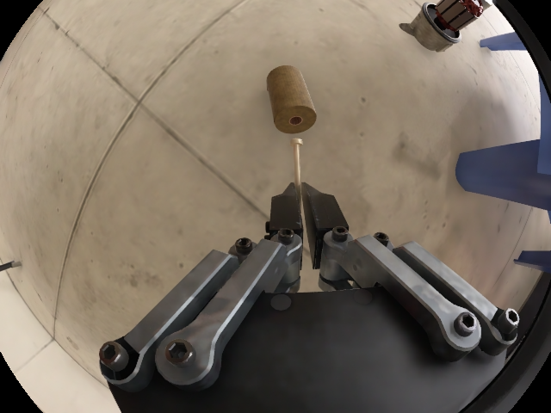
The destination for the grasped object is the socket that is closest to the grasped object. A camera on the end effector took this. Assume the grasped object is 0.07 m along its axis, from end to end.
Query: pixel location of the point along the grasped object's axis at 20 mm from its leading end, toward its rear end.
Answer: [297, 170]
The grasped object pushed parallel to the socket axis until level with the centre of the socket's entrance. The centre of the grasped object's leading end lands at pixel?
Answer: [289, 114]
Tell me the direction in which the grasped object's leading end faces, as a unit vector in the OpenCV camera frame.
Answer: [-0.01, -1.00, 0.09]
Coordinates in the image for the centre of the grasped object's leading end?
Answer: [296, 139]
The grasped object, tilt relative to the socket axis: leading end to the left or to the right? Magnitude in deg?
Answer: Right, 9.9 degrees
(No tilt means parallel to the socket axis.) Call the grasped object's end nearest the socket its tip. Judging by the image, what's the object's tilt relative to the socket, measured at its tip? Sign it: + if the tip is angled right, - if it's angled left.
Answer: 9.9°
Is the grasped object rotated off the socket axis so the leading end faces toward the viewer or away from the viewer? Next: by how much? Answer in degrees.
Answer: Toward, 12.7 degrees
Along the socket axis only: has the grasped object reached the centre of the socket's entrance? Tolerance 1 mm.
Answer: No
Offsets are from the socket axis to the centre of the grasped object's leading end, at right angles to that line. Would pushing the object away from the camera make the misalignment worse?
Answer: No
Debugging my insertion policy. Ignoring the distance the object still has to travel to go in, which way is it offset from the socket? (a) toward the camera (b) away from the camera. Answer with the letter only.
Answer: a
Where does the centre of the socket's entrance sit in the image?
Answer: [295, 120]
